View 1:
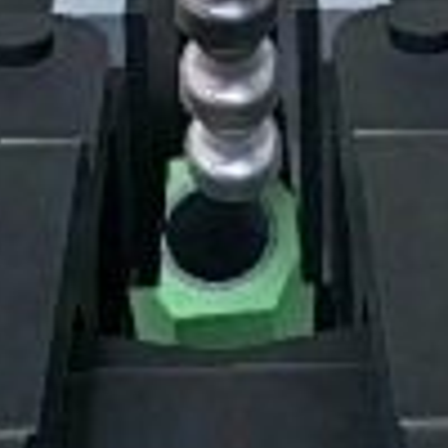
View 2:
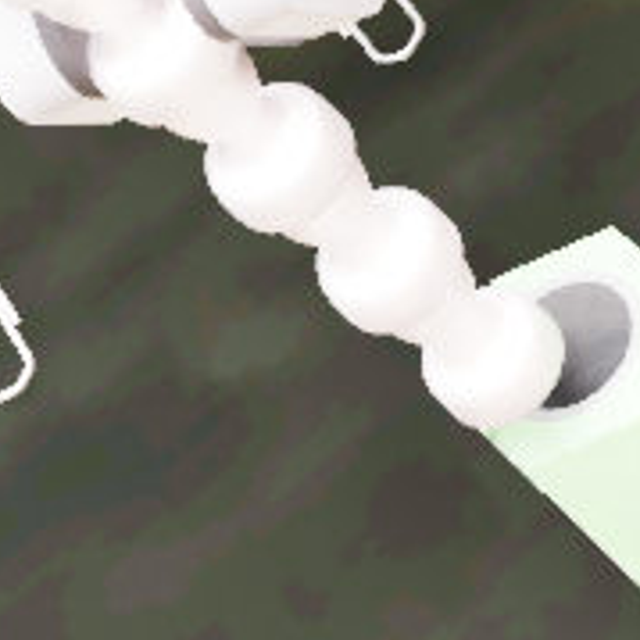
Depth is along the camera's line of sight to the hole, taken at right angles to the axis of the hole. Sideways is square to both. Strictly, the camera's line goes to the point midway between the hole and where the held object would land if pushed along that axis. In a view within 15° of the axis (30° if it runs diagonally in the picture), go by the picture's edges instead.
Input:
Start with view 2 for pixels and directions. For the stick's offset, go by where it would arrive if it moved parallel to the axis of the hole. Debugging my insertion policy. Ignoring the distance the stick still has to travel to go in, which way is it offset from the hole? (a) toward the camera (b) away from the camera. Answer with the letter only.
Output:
a
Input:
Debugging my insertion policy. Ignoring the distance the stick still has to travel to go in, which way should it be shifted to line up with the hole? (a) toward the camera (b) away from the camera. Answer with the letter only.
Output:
b
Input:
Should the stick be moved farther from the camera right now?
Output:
Yes
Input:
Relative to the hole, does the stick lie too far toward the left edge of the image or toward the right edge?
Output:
It lies too far toward the left edge.
